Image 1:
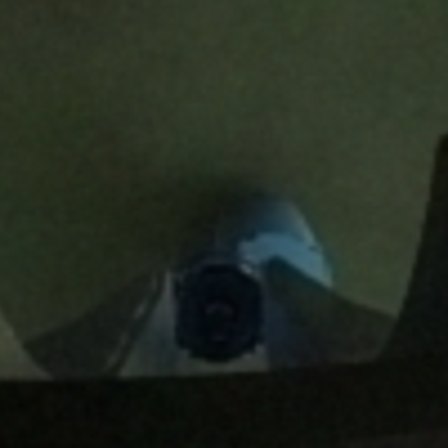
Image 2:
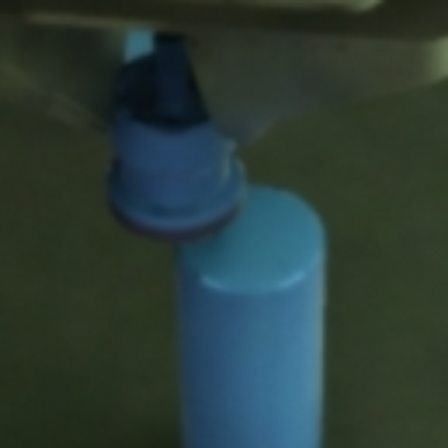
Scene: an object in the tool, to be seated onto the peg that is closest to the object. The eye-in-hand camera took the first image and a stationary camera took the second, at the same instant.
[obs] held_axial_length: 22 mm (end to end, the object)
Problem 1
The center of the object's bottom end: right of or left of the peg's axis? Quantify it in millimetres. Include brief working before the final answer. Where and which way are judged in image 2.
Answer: Leading end at (176, 198), peg at (249, 235)
Gap along the axis ≈ 4.7 mm
Pushed straight on, it lands at (177, 229)
Its miss has a component of 71.9 px left
Scale that way ≈ 9.45 px/mm
Offset = 71.9 / 9.45 = 7.6 mm
Answer: left, 7.6 mm
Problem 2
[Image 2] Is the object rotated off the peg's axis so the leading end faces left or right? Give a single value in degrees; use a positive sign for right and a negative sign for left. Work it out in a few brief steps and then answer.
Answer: Leading end at (176, 198)
20 mm back along its center line: (171, 49)
If it were straight, that would be at (170, 55)
The difference has a component of 1.5 px right
At about 10.15 px/mm, that's 1.5 / 10.15 = 0.1 mm
Its rear end leans asin(0.1 / 20) = 0° that way
Answer: 0
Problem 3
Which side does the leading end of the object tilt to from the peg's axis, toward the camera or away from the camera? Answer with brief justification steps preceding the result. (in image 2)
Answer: Leading end at (176, 198)
20 mm back along its center line: (171, 49)
If it were straight, that would be at (170, 55)
The difference has a component of 6.4 px away from the camera
At about 6.76 px/mm, that's 6.4 / 6.76 = 0.9 mm
Its rear end leans asin(0.9 / 20) = 3° that way, so its leading end points toward the camera
Answer: toward
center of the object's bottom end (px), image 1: (218, 297)
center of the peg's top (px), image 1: (274, 287)
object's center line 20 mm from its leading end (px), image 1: (219, 321)
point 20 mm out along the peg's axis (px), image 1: (282, 316)
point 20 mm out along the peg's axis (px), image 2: (248, 96)
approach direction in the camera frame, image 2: [-0.03, 0.69, 0.72]
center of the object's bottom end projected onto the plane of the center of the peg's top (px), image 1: (218, 291)
